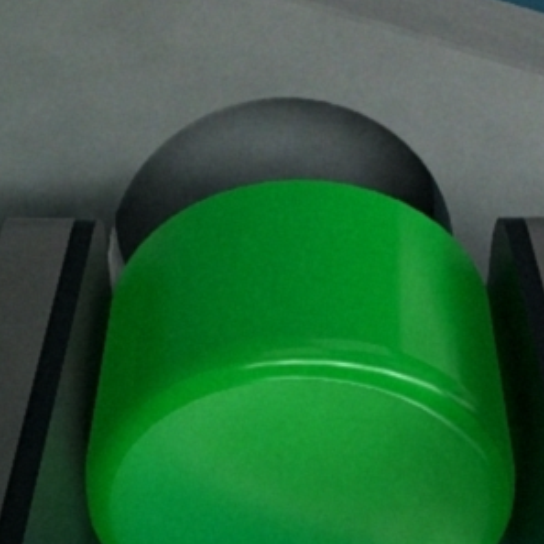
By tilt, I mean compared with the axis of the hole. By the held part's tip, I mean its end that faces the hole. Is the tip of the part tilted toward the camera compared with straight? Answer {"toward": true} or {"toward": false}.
{"toward": true}

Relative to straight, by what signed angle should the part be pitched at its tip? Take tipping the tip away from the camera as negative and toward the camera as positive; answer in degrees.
-14.6°

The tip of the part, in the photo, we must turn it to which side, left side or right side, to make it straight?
left

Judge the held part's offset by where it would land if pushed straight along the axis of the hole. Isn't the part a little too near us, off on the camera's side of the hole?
Yes

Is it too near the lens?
Yes

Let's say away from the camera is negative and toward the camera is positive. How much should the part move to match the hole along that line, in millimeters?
-1.6 mm
